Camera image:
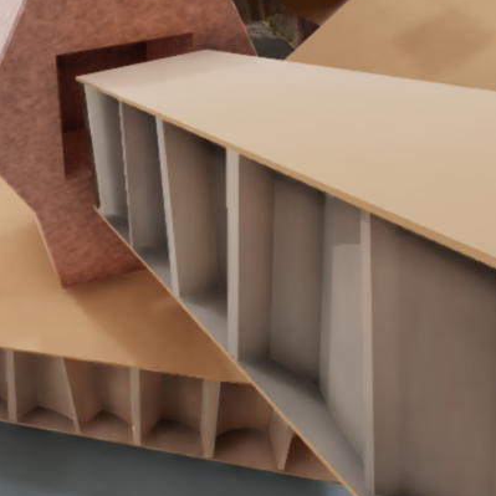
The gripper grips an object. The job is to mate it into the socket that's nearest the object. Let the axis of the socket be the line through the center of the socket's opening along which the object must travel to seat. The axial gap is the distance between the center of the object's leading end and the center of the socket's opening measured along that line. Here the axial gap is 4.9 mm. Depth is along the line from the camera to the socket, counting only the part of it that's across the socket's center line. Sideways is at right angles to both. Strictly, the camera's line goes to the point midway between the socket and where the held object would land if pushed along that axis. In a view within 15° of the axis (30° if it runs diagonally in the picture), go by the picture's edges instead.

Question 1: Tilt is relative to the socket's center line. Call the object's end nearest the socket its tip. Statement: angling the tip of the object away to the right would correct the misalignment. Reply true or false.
true
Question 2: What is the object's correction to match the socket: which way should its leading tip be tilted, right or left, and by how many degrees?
Right, 8 degrees
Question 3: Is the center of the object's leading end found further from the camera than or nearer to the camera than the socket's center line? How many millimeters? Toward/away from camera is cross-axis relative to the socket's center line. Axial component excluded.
further, 4 mm
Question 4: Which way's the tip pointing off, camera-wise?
Away from the camera.
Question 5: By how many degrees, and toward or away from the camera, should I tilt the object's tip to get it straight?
8 degrees, toward the camera.
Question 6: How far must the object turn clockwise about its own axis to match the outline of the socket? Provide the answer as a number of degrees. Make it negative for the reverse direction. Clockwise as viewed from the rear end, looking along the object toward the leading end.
+1
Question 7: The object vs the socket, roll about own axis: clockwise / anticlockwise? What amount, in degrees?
anticlockwise, 1°
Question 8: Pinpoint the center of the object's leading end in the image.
(149, 130)
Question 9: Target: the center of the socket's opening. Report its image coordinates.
(126, 109)
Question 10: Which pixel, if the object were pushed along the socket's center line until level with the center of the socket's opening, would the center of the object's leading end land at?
(138, 119)
